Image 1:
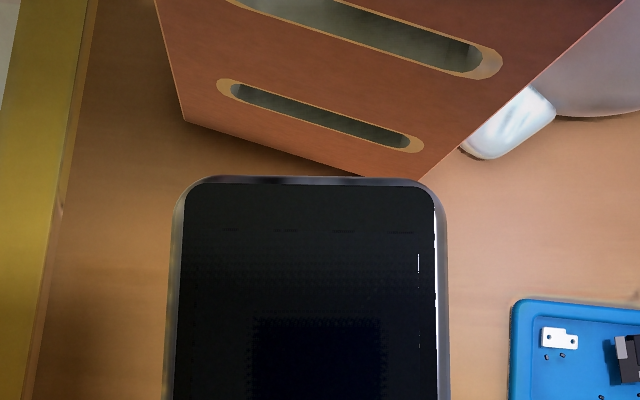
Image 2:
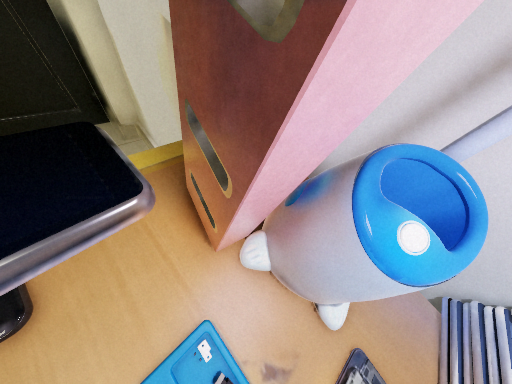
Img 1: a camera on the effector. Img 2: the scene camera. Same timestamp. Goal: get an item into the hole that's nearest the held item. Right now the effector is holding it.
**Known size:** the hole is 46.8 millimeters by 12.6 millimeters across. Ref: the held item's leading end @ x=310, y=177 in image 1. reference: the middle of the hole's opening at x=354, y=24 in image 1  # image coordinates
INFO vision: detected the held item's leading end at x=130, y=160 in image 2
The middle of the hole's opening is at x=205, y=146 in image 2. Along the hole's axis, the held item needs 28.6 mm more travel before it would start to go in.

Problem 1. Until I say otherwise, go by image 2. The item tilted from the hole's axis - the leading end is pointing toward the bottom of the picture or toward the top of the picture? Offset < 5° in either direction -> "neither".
up

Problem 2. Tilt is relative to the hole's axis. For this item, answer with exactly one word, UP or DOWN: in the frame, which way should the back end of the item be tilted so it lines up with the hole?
UP

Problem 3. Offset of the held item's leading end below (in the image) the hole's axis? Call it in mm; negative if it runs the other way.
+0.5

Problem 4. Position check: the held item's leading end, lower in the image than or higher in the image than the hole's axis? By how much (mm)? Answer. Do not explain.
0.5 mm lower

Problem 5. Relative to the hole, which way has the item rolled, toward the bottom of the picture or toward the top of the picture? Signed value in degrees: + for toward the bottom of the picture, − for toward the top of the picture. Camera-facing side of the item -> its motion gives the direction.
-7

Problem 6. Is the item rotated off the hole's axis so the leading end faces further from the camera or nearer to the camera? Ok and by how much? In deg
11° further

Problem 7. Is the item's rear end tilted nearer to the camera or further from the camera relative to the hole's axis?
nearer

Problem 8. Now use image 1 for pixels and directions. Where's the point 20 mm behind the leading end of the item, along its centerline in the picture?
x=308, y=297

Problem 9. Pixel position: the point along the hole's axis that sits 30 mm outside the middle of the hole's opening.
x=306, y=184

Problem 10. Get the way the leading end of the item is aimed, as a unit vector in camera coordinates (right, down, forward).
[0.02, -0.98, 0.21]

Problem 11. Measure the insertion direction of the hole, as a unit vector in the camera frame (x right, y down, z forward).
[0.28, -0.94, 0.21]

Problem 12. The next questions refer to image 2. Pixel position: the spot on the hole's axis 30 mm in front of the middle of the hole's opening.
x=125, y=159

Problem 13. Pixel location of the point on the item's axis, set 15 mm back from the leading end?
x=77, y=178

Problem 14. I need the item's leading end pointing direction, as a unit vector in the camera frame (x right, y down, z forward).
[0.66, -0.49, 0.57]

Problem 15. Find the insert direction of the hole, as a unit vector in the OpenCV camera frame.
[0.82, -0.30, 0.49]

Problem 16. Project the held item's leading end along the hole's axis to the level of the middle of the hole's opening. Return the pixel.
x=205, y=147

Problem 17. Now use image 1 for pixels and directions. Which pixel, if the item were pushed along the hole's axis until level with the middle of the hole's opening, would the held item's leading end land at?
x=355, y=26
